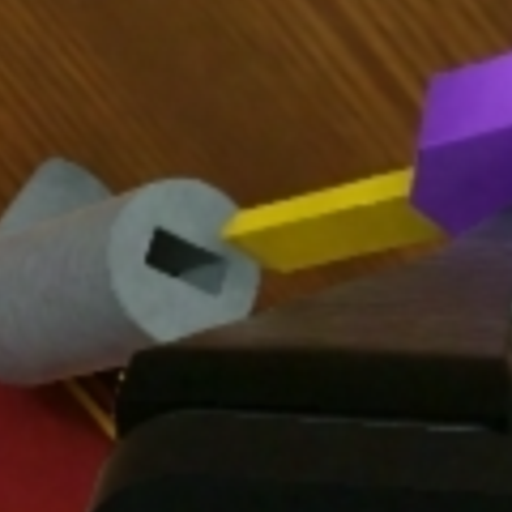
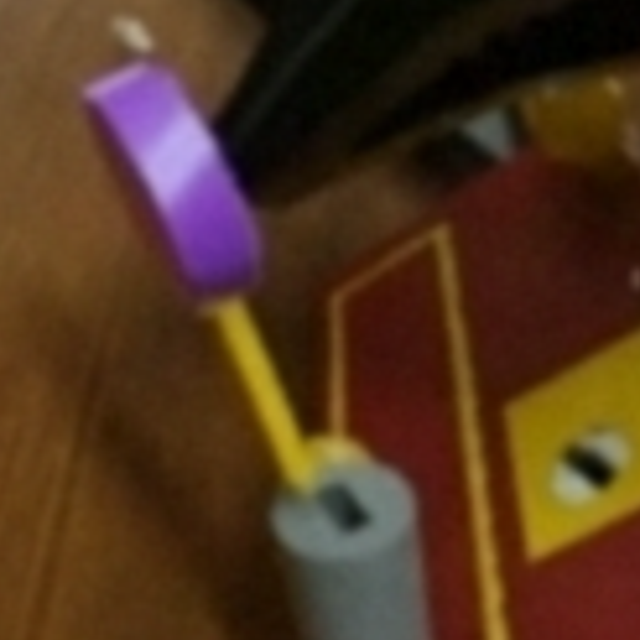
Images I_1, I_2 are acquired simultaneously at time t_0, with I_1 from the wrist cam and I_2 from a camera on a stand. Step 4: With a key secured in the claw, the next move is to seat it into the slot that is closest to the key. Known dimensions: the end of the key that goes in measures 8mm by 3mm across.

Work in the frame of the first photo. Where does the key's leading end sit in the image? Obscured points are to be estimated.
(241, 247)
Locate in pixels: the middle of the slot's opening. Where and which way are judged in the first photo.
(187, 262)
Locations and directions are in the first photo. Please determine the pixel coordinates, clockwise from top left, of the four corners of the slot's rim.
(155, 225), (230, 260), (219, 298), (143, 263)
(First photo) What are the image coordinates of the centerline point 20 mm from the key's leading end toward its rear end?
(389, 211)
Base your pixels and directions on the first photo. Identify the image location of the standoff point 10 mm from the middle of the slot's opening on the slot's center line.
(238, 247)
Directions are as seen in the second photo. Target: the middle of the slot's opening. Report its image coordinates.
(342, 506)
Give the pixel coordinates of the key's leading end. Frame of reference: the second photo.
(300, 484)
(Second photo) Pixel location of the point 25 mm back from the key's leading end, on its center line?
(224, 309)
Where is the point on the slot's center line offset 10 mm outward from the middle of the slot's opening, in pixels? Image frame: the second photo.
(331, 444)
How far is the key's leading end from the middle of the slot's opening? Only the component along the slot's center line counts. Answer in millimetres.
1.9 mm
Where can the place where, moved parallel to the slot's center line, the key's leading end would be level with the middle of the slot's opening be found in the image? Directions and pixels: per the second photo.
(303, 496)
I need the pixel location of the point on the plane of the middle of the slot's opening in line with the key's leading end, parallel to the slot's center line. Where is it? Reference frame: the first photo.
(232, 250)
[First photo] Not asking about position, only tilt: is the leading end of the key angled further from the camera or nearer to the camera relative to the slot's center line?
nearer
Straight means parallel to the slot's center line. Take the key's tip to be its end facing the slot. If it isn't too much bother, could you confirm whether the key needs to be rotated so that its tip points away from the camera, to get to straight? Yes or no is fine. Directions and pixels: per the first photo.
Yes
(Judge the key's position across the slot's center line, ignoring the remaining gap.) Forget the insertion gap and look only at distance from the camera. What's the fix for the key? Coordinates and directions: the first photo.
Move it toward the camera.
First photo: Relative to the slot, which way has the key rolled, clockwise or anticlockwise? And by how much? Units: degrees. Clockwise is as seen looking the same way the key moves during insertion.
2° clockwise
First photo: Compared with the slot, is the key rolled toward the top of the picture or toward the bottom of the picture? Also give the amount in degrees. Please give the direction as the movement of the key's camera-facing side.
2° up
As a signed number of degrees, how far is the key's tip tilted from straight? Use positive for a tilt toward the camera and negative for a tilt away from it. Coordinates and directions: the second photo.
+10°
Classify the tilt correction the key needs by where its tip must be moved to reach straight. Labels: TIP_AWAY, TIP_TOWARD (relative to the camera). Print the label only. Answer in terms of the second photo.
TIP_AWAY
